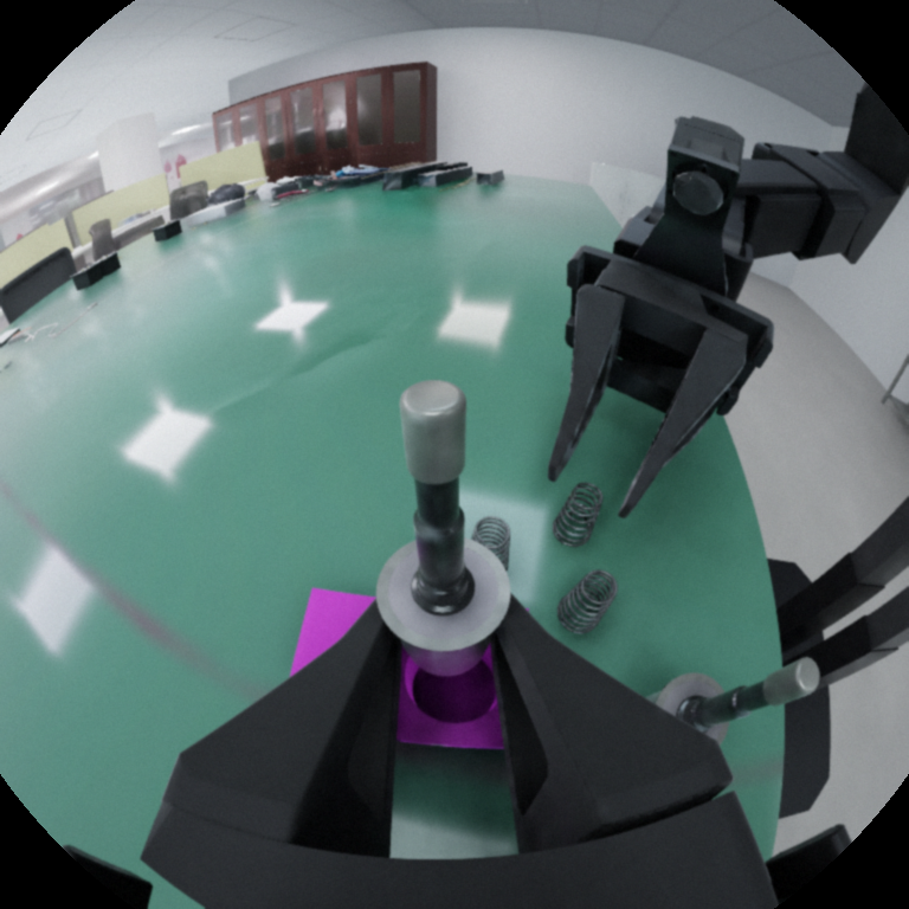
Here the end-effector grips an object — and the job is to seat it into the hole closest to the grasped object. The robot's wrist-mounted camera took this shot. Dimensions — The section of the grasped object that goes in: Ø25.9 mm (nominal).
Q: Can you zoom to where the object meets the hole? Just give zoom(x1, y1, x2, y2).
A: zoom(230, 390, 650, 810)
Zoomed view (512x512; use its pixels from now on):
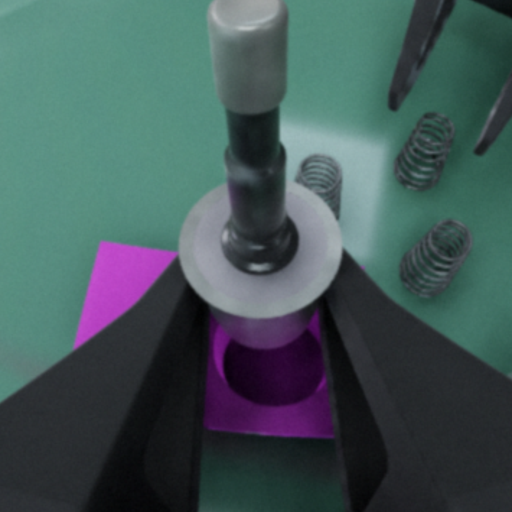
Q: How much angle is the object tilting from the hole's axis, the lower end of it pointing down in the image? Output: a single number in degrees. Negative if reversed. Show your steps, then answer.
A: Lower end at (264, 302)
50 mm back along its center line: (256, 188)
If it were straight, that would be at (263, 211)
The difference has a component of 23.1 px up in the image
At about 5.67 px/mm, that's 23.1 / 5.67 = 4.1 mm
Its back end leans asin(4.1 / 50) = 5° that way, so its lower end points down in the image
So: +5
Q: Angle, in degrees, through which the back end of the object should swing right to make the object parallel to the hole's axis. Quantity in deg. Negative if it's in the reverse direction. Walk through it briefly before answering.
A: Lower end at (264, 302)
50 mm back along its center line: (256, 188)
If it were straight, that would be at (263, 211)
The difference has a component of 7.1 px left
At about 6.52 px/mm, that's 7.1 / 6.52 = 1.1 mm
Its back end leans asin(1.1 / 50) = 1° that way, so its lower end points right
So: +1
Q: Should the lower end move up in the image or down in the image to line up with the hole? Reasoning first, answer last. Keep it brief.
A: Lower end at (264, 302), hole at (275, 347)
Gap along the axis ≈ 2.0 mm
Pushed straight in, it lands at (264, 304)
Its miss has a component of 42.1 px up in the image
Scale that way ≈ 3.84 px/mm
Offset = 42.1 / 3.84 = 11.0 mm
So: down
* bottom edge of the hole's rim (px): (275, 406)
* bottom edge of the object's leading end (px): (263, 349)
